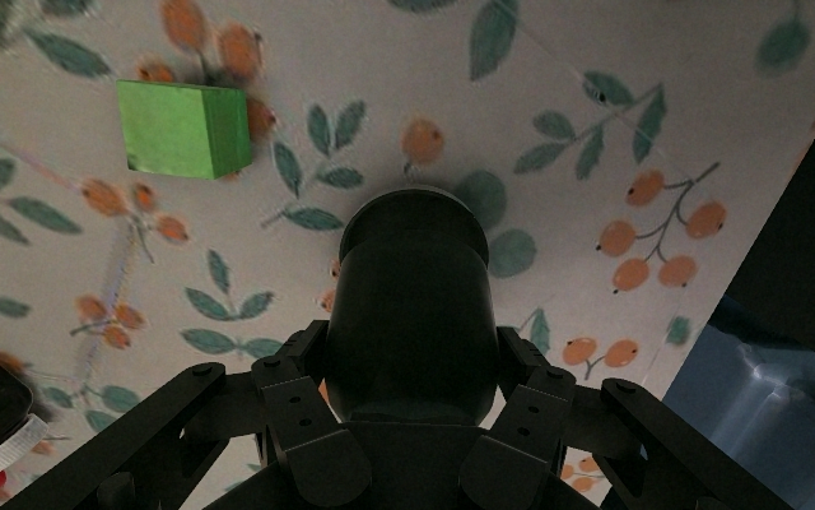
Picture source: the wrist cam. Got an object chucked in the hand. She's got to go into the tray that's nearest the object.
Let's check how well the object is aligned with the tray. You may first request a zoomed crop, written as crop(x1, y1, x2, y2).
crop(280, 80, 650, 450)
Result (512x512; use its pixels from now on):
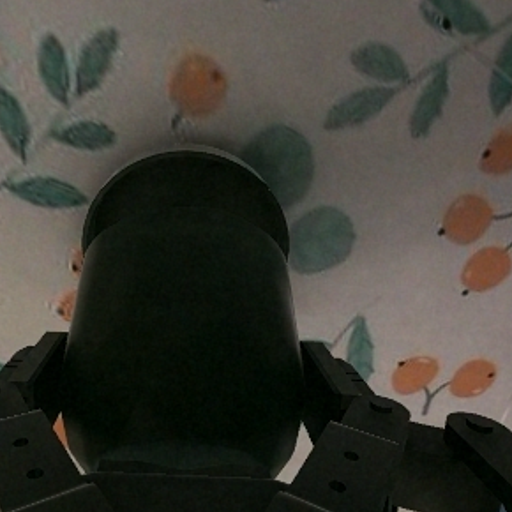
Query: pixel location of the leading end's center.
(184, 287)
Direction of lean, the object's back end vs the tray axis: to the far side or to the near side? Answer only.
far side
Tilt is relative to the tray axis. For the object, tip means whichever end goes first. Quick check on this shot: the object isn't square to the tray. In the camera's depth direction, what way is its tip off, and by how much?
Toward the camera, 16°
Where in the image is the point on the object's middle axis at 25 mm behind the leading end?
(182, 343)
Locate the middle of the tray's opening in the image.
(184, 252)
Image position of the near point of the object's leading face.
(184, 204)
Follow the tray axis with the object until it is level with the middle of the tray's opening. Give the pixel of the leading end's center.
(184, 262)
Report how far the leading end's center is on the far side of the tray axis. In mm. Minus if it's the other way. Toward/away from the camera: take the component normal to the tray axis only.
4
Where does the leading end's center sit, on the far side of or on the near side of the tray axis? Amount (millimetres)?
4 mm to the far side
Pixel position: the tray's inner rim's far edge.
(183, 333)
